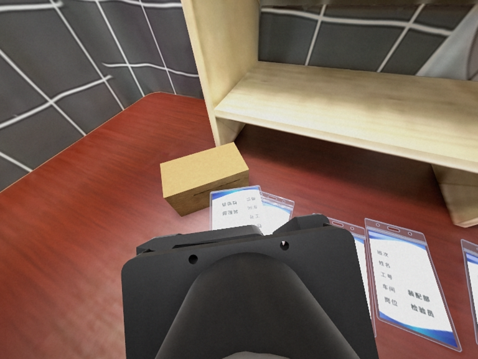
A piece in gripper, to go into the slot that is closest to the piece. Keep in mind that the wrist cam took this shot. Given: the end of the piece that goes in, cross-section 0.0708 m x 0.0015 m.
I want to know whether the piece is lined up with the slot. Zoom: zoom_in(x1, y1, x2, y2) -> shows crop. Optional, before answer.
zoom_in(160, 140, 320, 300)
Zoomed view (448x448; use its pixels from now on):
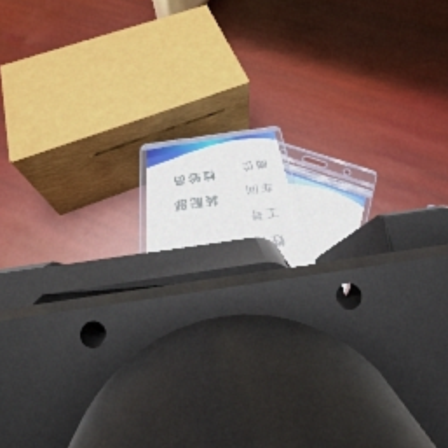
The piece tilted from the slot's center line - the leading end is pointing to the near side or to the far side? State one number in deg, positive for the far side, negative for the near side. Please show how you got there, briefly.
If it were straight, the piece would be seen about 58° from end-on
It's seen about 52° from end-on
Its rear end leans 58 - 52 = 6° to the near side, so its leading end points to the far side
Answer: 6
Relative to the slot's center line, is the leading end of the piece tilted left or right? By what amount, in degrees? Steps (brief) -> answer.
Leading end at (210, 135)
50 mm back along its center line: (221, 227)
If it were straight, that would be at (249, 224)
The difference has a component of 27.2 px left
At about 2.32 px/mm, that's 27.2 / 2.32 = 11.7 mm
Its rear end leans asin(11.7 / 50) = 14° that way, so its leading end points right
Answer: Right, 14 degrees
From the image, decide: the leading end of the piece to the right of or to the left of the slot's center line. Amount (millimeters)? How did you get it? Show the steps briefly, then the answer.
Leading end at (210, 135), slot at (158, 132)
Gap along the axis ≈ 10.4 mm
Pushed straight in, it lands at (203, 119)
Its miss has a component of 46.4 px right
Scale that way ≈ 1.97 px/mm
Offset = 46.4 / 1.97 = 23.6 mm
Answer: Right, 23.6 mm
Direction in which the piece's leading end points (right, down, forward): [-0.12, -0.75, 0.66]
